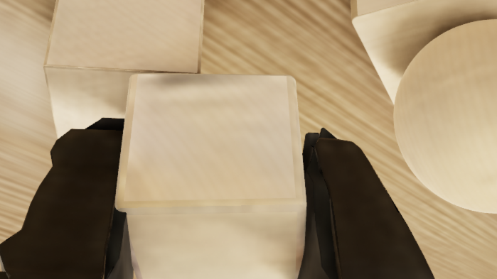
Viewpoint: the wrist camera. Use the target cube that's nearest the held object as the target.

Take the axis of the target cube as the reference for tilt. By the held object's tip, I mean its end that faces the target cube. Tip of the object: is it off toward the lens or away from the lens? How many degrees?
Away from the lens, 6.9°
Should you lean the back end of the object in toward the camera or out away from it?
away
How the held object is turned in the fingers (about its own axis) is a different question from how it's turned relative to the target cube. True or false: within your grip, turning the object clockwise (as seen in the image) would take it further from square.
False
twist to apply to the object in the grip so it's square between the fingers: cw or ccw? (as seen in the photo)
cw
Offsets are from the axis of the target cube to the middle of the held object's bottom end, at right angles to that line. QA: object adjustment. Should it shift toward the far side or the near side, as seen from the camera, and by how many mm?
Far side, 7.4 mm
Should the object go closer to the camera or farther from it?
Farther
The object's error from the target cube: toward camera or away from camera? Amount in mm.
Toward camera, 7.4 mm.
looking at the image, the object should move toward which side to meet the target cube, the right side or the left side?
the left side
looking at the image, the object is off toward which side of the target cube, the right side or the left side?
the right side
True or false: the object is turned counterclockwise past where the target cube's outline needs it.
True
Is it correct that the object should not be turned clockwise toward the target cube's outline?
No
